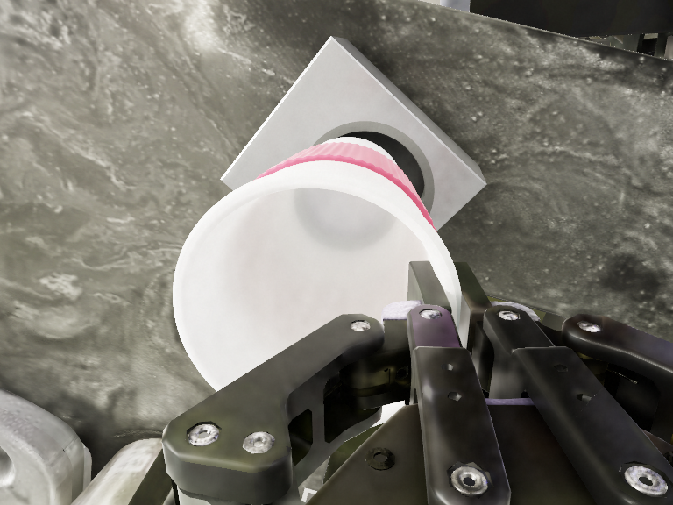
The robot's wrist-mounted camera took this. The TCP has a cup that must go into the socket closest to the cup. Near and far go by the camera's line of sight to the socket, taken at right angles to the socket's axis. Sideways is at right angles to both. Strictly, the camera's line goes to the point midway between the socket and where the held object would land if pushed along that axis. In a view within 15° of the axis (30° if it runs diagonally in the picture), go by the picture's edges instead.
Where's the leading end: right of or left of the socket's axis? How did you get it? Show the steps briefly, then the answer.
Leading end at (348, 193), socket at (364, 191)
Gap along the axis ≈ 3.9 mm
Pushed straight in, it lands at (349, 191)
Its miss has a component of 13.2 px left
Scale that way ≈ 1.62 px/mm
Offset = 13.2 / 1.62 = 8.1 mm
=> Left
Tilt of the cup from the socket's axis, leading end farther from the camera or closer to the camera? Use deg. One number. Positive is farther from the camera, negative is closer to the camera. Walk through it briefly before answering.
If it were straight, the cup would be seen about 17° from end-on
It's seen about 14° from end-on
Its rear end leans 17 - 14 = 3° closer to the camera, so its leading end points farther from the camera
=> 3
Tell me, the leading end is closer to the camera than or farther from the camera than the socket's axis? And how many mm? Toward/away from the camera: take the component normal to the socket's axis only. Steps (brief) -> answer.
Leading end at (348, 193), socket at (364, 191)
Gap along the axis ≈ 3.9 mm
Pushed straight in, it lands at (349, 191)
Its miss has a component of 7.5 px farther from the camera
Scale that way ≈ 1.57 px/mm
Offset = 7.5 / 1.57 = 4.8 mm
=> 4.8 mm farther
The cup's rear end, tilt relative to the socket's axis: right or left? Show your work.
Leading end at (348, 193)
50 mm back along its center line: (341, 216)
If it were straight, that would be at (333, 218)
The difference has a component of 6.5 px right
At about 1.94 px/mm, that's 6.5 / 1.94 = 3.4 mm
Its rear end leans asin(3.4 / 50) = 4° that way, so its leading end points left
=> Right
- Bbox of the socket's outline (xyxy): [307, 131, 424, 246]
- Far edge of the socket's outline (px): (338, 239)
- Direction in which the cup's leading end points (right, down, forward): [0.09, -0.35, 0.93]
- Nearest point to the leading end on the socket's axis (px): (363, 193)
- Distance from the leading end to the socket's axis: 9.4 mm
